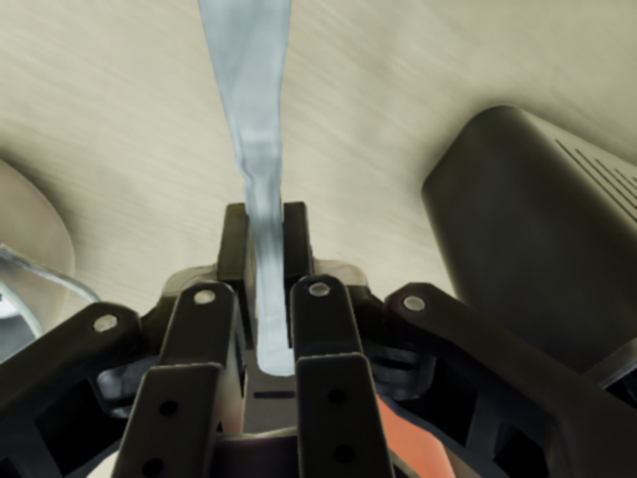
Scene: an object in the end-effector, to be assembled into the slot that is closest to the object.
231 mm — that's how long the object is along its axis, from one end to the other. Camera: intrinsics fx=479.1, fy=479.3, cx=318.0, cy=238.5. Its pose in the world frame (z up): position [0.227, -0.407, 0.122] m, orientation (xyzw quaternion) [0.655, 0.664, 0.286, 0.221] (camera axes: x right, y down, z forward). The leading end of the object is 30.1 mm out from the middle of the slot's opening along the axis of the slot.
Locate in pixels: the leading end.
[286, 373]
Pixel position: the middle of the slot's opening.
[276, 394]
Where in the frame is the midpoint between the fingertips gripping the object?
[269, 229]
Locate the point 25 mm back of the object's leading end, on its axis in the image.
[282, 341]
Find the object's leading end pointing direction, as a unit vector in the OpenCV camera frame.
[0.01, 0.69, 0.73]
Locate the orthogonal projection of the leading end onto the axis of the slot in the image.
[282, 357]
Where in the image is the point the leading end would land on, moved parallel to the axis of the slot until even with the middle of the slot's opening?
[279, 410]
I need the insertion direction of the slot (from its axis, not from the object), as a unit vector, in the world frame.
[1.00, -0.10, 0.00]
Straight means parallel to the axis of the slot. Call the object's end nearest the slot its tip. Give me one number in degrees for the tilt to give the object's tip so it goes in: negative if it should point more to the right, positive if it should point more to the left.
+8°
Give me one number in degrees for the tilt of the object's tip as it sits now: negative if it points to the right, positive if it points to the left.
-8°
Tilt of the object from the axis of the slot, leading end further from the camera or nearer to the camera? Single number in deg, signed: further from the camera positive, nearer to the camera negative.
6
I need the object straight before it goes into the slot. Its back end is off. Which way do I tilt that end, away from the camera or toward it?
Away from the camera.
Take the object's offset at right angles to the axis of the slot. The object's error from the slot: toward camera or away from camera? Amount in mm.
Toward camera, 7 mm.
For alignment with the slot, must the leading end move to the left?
Yes
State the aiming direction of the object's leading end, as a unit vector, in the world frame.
[1.00, 0.06, -0.08]
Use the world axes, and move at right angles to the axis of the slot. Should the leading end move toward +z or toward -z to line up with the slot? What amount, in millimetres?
8 mm -z
